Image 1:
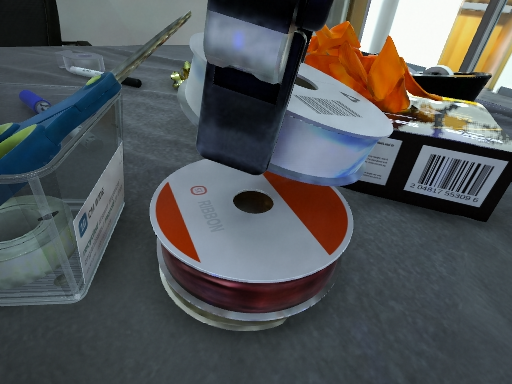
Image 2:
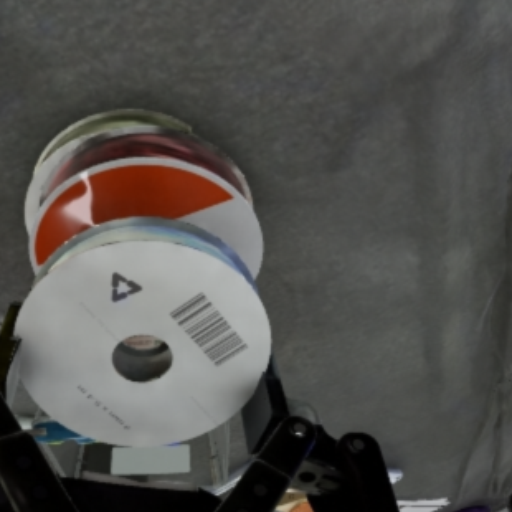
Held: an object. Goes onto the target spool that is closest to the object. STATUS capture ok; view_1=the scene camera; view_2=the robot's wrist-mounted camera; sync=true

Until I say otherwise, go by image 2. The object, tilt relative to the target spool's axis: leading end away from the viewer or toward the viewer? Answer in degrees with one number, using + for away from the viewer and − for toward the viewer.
+16
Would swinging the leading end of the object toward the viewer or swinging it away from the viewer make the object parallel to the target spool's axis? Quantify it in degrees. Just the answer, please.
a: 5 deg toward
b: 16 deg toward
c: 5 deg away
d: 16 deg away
b
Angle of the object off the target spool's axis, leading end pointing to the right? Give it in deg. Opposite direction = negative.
-1
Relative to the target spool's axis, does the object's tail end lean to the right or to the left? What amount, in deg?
1 deg right
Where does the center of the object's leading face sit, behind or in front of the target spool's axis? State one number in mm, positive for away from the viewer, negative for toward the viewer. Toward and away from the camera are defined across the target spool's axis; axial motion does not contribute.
-6.3
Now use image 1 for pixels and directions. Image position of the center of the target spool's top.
(253, 200)
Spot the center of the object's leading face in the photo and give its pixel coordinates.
(275, 123)
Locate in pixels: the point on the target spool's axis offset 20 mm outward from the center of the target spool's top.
(256, 165)
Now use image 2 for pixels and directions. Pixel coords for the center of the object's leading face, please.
(143, 326)
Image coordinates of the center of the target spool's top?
(145, 261)
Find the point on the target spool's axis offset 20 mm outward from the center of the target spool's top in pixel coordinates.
(145, 295)
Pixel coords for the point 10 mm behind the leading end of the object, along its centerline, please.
(143, 342)
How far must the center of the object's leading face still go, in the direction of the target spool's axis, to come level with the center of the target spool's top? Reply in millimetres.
40.8 mm
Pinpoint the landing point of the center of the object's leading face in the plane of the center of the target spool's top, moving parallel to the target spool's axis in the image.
(145, 249)
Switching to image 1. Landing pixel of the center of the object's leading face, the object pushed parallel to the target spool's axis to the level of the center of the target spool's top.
(266, 200)
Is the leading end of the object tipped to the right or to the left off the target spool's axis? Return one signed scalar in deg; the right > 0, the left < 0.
-16
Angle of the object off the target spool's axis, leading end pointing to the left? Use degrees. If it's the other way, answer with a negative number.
+16
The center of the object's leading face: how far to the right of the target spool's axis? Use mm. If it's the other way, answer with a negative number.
+6.3
